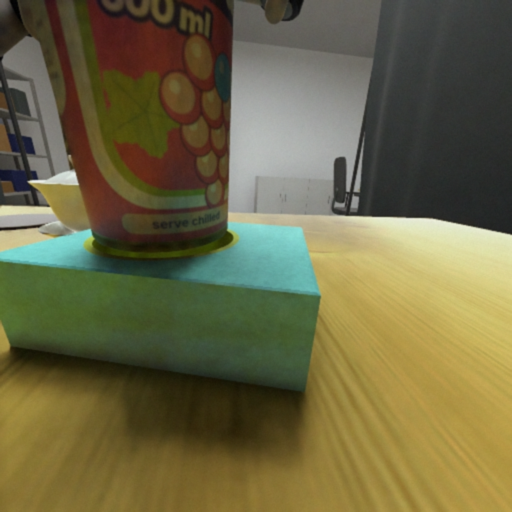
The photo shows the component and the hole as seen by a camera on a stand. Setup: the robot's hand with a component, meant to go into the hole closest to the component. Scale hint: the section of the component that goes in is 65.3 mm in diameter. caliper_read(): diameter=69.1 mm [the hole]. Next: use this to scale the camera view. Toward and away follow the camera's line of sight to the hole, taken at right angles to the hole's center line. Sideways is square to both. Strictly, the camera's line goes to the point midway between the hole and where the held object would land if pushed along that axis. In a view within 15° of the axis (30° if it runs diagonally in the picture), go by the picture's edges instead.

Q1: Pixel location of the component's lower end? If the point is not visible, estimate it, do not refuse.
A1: (166, 227)
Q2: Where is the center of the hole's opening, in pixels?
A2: (169, 236)
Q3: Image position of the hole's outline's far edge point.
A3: (168, 223)
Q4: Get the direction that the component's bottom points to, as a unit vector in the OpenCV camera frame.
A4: [-0.07, 0.89, 0.44]
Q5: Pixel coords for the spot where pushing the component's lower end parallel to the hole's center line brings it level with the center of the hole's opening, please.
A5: (167, 236)
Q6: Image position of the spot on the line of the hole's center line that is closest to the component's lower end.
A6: (169, 226)
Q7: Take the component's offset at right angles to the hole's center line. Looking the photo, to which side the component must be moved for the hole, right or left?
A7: Right
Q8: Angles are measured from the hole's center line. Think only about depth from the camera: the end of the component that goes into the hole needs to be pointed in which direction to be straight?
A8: Toward the camera
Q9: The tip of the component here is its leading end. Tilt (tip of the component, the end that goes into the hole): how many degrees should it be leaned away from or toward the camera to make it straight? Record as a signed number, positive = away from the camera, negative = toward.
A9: -7.0°
